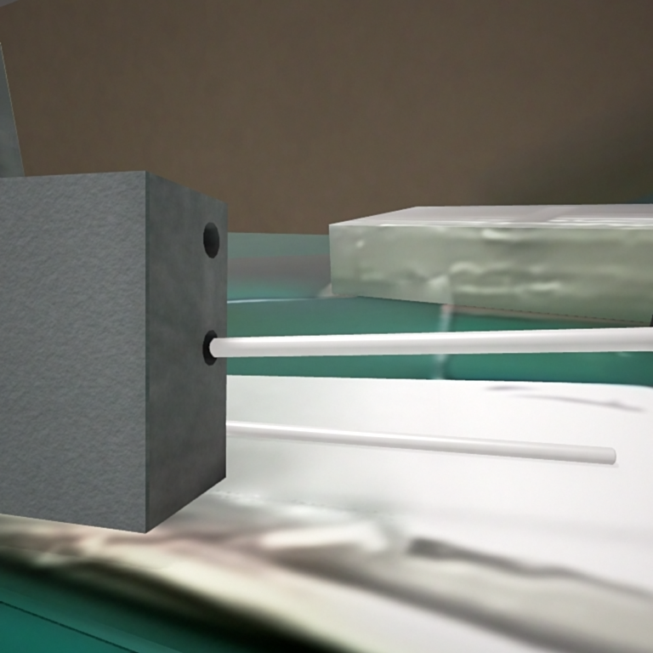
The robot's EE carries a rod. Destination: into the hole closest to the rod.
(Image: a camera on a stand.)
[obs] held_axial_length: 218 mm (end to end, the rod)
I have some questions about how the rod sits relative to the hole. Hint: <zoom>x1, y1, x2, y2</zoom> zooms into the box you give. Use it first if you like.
<zoom>140, 270, 310, 440</zoom>
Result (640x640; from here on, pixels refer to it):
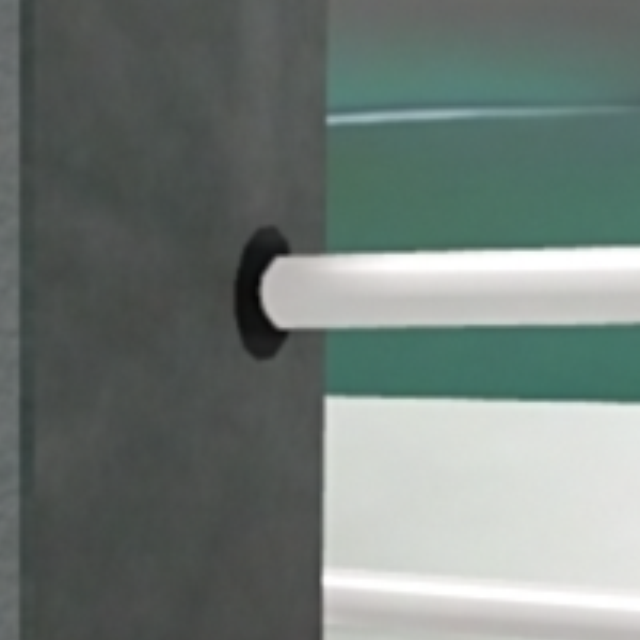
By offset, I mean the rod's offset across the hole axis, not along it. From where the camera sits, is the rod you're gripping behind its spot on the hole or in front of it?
In front
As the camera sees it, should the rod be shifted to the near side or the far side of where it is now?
the far side
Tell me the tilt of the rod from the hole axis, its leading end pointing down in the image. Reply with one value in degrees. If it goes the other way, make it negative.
3
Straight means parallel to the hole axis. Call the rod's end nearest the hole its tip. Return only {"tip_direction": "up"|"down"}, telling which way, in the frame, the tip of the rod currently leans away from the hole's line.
{"tip_direction": "down"}
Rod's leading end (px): (273, 292)
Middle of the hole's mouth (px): (266, 293)
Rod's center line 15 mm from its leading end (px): (485, 288)
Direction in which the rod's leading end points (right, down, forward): [-0.96, 0.03, 0.29]
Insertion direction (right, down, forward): [-0.97, -0.03, 0.26]
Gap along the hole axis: 2.9 mm
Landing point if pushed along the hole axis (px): (234, 290)
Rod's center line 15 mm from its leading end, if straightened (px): (488, 301)
